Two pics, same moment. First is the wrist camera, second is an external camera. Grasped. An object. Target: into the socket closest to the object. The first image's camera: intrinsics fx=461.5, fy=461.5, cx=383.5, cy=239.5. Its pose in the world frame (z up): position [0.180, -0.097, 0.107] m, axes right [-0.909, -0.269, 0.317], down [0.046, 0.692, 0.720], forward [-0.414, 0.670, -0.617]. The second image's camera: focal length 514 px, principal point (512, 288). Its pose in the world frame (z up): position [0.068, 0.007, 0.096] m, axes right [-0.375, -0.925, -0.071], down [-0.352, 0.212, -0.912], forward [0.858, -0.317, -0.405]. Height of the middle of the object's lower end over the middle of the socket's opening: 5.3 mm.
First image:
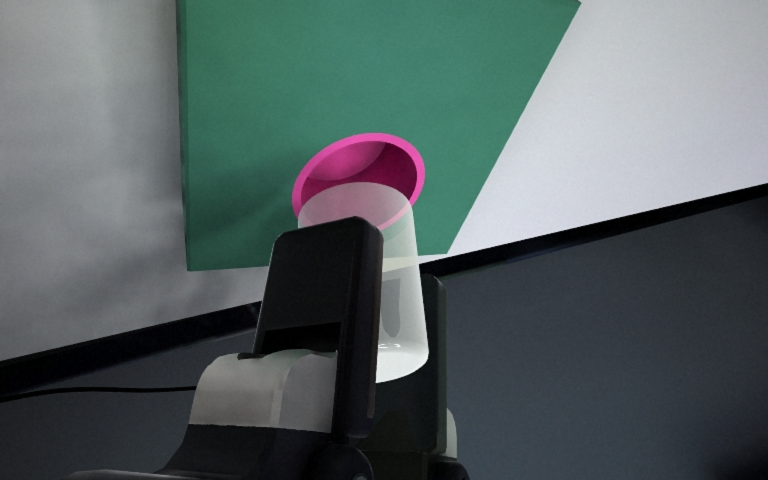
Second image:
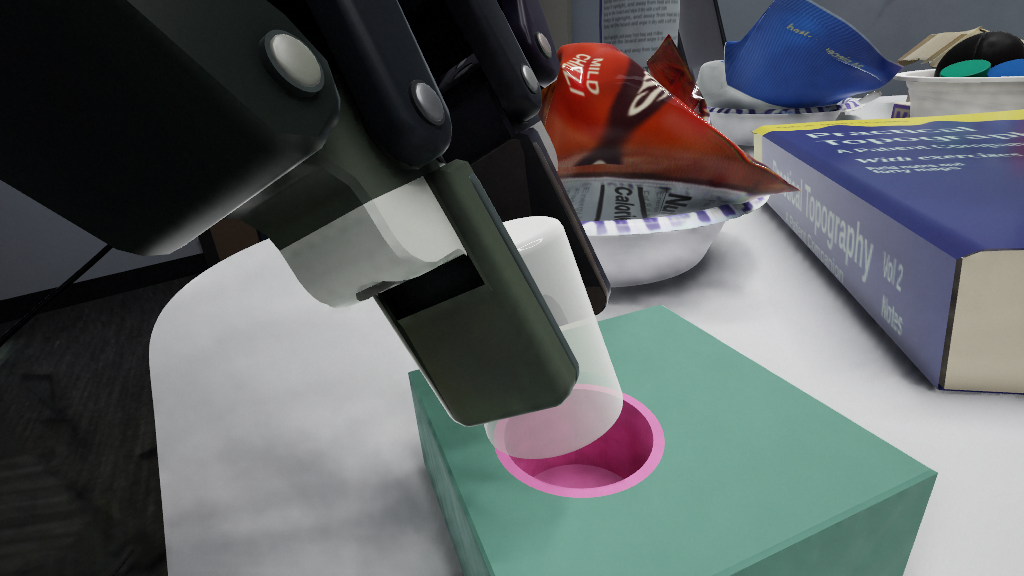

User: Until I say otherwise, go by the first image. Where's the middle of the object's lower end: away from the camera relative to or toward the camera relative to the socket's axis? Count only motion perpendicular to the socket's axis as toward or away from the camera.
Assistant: away

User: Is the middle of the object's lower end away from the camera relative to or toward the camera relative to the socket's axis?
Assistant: away

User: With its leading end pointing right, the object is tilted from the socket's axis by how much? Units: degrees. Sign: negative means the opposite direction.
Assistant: 12

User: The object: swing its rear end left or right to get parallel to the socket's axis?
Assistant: right

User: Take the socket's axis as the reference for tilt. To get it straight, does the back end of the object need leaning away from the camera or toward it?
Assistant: Toward the camera

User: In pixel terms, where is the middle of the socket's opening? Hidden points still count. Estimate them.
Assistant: (360, 191)

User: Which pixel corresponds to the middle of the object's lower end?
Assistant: (355, 219)

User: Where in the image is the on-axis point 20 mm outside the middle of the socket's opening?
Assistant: (387, 253)

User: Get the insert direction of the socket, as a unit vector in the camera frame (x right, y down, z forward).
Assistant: [-0.32, -0.72, 0.62]

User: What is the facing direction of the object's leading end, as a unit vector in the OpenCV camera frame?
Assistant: [-0.13, -0.83, 0.54]

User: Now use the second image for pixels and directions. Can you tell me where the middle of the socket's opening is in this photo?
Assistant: (577, 432)

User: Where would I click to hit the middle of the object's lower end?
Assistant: (553, 410)

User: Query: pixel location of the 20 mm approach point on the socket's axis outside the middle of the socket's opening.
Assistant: (575, 343)

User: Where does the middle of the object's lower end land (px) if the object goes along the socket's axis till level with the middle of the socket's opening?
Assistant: (554, 432)

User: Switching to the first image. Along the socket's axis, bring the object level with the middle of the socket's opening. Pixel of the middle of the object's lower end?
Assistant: (349, 204)

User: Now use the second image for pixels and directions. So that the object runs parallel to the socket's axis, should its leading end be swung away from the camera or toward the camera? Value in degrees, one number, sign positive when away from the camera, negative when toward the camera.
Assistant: 3

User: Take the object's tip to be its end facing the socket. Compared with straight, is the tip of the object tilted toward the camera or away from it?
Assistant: The tip is tilted 3° toward the camera.
